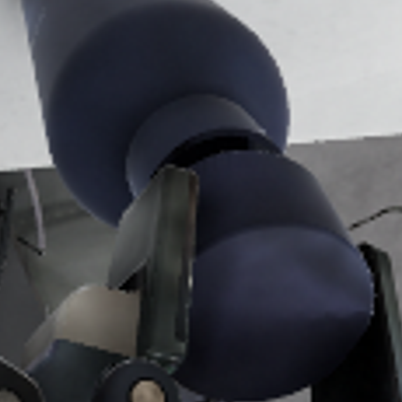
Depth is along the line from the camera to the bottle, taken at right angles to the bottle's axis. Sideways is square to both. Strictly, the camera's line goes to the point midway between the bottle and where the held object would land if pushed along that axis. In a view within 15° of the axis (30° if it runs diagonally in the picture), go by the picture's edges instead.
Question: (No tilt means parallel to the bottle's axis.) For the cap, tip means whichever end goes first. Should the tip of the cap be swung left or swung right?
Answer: It should be swung left.

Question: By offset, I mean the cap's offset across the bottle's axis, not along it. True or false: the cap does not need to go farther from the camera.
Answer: True

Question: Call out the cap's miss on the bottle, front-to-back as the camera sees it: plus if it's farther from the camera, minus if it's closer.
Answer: +2 mm

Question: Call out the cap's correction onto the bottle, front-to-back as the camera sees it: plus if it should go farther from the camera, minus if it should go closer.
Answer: -2 mm
